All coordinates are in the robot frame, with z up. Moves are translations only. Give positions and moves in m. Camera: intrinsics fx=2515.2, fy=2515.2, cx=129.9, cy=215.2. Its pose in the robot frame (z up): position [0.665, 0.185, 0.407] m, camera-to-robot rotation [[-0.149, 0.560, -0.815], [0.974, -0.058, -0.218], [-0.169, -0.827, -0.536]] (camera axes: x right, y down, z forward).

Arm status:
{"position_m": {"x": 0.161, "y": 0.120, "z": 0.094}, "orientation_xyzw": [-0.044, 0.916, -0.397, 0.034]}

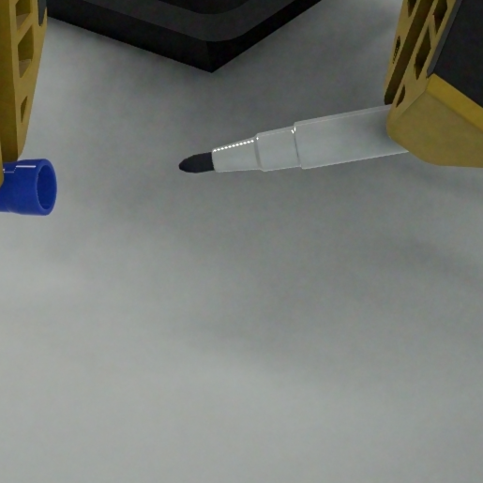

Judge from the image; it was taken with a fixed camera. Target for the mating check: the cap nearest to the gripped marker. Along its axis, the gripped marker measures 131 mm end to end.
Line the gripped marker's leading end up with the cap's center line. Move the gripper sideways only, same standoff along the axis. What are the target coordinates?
{"x": 0.166, "y": 0.119, "z": 0.091}

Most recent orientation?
[-0.044, 0.916, -0.397, 0.034]
